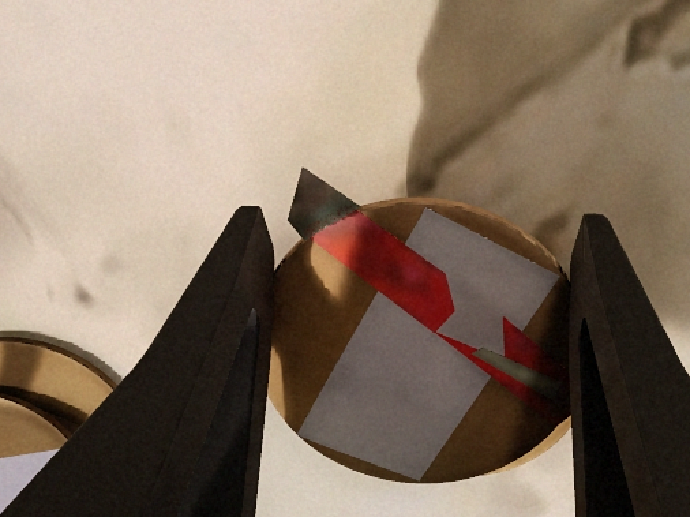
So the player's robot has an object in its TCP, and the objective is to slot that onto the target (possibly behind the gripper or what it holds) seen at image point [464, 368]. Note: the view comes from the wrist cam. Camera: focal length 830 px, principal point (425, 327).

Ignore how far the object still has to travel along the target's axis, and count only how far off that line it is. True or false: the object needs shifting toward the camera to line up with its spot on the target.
False
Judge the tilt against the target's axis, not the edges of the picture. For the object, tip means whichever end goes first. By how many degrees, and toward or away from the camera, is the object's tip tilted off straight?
8 degrees, toward the camera.
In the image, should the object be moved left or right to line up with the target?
Right
